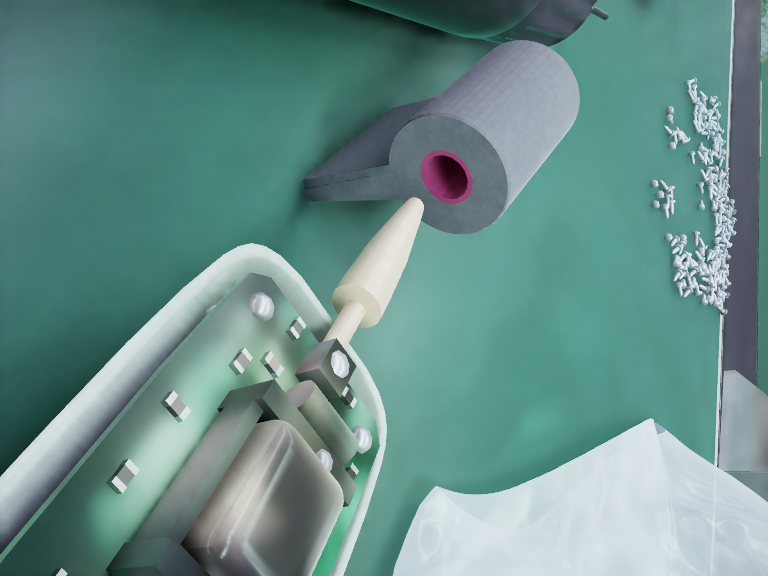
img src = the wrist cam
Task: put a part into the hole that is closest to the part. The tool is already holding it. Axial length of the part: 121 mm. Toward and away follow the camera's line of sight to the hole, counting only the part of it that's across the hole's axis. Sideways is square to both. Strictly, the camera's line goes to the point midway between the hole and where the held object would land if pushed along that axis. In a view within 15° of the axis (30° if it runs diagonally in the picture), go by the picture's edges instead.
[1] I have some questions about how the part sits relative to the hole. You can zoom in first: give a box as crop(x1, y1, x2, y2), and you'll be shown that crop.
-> crop(290, 80, 510, 300)
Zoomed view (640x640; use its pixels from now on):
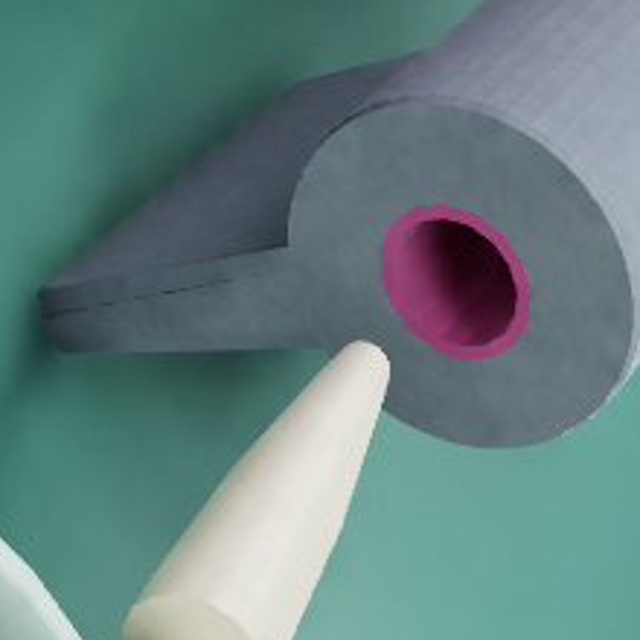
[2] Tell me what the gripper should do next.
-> Swing the part's tail end 8 degrees left and 6 degrees farther from the camera, pivoting on its leading end. Then slide it straight in.
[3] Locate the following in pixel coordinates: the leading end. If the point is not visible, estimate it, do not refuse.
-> (365, 364)
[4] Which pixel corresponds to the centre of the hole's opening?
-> (454, 283)
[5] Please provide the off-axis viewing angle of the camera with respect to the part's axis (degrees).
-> 35
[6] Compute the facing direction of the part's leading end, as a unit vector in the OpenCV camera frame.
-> [0.32, -0.59, 0.74]
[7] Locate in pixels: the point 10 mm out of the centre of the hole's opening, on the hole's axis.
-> (368, 373)
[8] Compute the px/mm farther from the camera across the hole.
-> 15.0
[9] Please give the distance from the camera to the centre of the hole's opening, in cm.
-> 11.8 cm
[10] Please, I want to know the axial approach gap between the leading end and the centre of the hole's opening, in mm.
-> 9.5
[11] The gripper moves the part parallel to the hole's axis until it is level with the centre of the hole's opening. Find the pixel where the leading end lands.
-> (446, 280)
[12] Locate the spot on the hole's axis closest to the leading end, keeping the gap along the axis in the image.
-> (372, 367)
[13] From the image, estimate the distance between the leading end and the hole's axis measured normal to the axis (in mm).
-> 0.4
